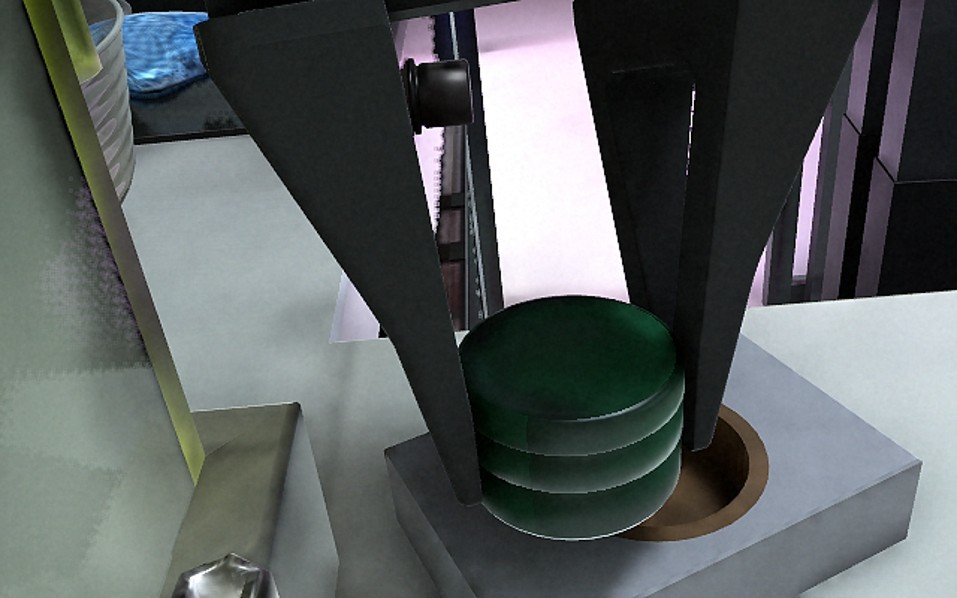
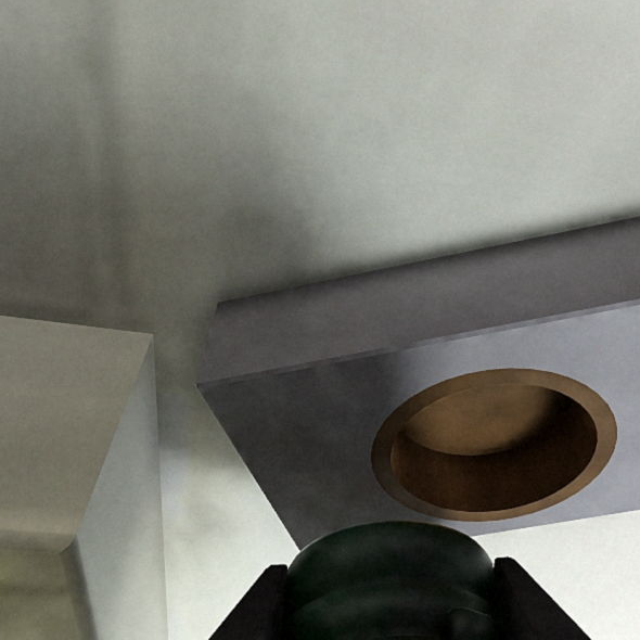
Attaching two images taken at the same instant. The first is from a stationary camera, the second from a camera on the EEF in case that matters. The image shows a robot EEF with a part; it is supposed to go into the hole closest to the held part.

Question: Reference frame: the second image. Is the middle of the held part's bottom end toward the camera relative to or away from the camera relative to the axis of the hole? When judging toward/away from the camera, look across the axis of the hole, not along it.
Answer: away
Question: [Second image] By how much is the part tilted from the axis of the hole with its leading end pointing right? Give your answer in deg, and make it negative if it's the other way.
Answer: 0
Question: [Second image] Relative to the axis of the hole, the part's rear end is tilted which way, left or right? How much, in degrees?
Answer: 0 deg
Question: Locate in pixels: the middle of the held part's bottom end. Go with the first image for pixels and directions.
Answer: [572, 463]
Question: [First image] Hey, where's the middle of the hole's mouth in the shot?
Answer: [649, 455]
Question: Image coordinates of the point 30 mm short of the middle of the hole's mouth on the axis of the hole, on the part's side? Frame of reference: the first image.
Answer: [650, 321]
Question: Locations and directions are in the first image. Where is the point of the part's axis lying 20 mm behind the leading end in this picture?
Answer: [567, 364]
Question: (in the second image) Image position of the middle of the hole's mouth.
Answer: [493, 454]
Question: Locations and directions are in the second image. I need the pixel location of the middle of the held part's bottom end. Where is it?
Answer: [389, 575]
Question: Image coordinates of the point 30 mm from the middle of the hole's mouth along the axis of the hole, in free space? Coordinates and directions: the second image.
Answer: [530, 637]
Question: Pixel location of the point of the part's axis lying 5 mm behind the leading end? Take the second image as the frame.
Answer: [391, 606]
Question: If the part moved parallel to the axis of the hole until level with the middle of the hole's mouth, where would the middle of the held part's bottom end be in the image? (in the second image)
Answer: [387, 499]
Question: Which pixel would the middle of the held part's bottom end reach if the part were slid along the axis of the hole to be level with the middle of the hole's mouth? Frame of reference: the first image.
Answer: [575, 526]
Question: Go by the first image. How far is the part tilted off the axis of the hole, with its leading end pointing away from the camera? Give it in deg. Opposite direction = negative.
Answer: -1
